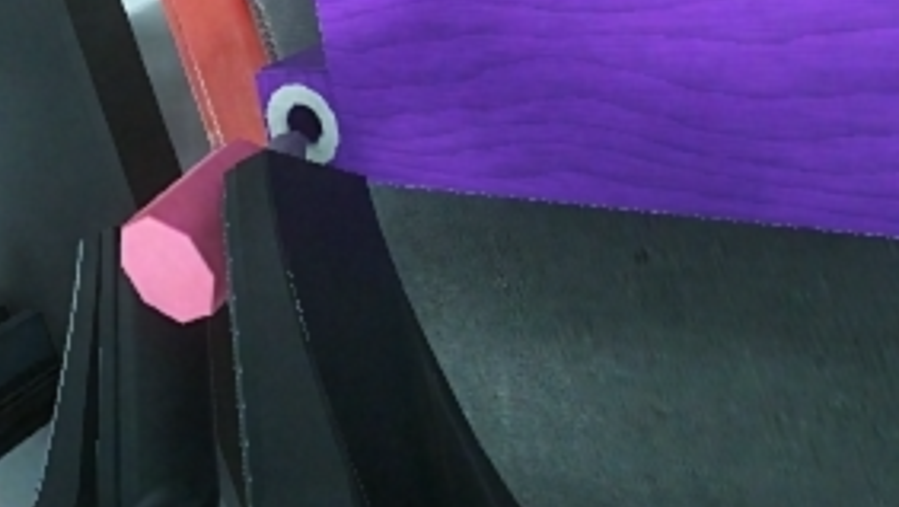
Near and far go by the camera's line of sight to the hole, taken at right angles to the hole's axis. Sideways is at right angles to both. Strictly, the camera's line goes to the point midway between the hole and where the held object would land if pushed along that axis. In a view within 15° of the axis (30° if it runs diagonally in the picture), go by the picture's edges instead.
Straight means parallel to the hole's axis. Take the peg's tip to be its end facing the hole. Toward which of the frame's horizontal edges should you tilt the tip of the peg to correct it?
Toward the bottom edge
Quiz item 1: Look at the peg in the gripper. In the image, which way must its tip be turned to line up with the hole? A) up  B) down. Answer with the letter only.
B
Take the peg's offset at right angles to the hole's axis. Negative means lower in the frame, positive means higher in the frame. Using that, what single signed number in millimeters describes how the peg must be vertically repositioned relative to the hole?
+2.4 mm
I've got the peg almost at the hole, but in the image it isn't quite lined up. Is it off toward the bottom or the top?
bottom
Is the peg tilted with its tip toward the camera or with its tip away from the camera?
It's tilted 6° with its tip away from the camera.
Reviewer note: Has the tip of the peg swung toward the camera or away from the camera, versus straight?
The tip has swung 6° away from the camera.
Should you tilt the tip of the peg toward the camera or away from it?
toward
